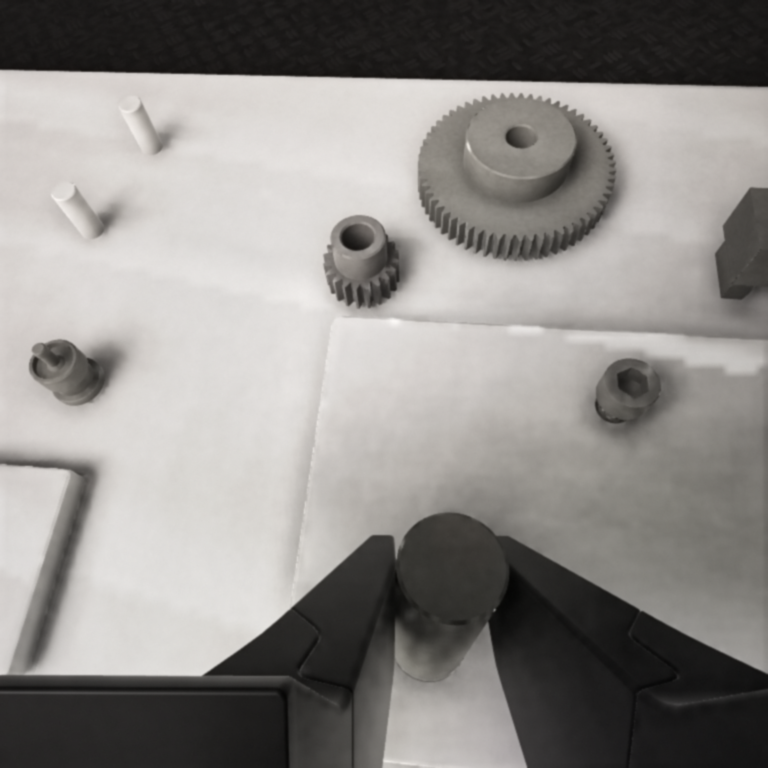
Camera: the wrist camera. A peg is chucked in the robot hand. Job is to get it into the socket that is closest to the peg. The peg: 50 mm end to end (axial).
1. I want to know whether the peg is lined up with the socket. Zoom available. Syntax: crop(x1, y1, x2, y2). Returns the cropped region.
crop(300, 540, 520, 760)
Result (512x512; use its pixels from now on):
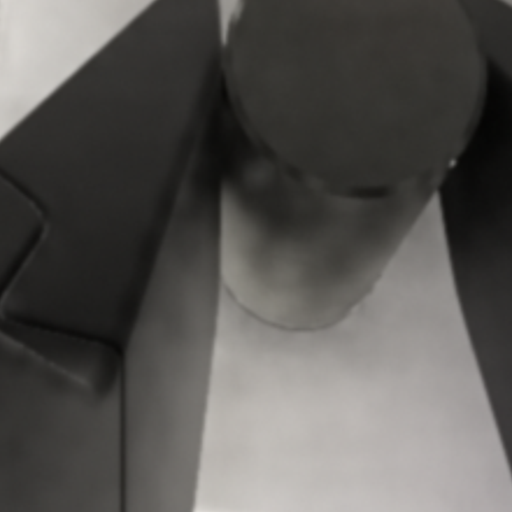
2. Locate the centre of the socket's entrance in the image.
(299, 229)
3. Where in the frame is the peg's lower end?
(298, 228)
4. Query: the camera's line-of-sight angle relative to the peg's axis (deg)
12
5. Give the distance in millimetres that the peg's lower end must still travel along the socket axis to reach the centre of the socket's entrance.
Can't tell exactly when looking along the axis: roughly 1 to 16 mm. A side view would help.
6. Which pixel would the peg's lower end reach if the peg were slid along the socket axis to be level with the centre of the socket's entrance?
(296, 230)
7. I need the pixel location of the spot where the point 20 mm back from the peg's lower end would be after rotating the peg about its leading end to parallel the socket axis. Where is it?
(302, 220)
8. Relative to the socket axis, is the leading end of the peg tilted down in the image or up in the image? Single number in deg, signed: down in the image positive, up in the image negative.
10
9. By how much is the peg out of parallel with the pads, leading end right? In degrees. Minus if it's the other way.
0
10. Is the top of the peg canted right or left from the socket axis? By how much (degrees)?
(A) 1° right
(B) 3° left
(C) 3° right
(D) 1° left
C
